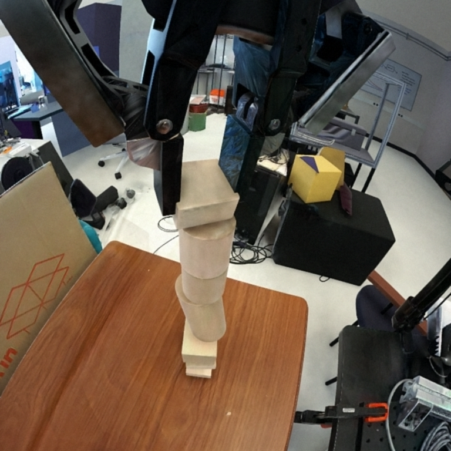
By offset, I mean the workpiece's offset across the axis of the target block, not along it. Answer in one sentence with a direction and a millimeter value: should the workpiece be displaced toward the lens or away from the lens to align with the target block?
It should be displaced 7.4 mm toward the lens.
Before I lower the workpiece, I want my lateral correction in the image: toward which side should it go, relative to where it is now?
The right.
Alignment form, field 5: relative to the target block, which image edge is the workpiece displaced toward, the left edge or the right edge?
Left edge
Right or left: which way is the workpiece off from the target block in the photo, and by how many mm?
Left, 5.9 mm
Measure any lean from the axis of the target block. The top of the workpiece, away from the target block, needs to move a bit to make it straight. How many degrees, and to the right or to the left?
5° to the left
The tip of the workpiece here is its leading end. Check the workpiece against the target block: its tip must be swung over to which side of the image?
Right
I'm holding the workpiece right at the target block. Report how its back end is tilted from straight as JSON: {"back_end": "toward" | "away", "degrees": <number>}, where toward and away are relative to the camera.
{"back_end": "toward", "degrees": 11}
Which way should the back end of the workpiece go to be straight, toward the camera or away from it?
Away from the camera, by 11°.
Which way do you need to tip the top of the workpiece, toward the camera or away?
away
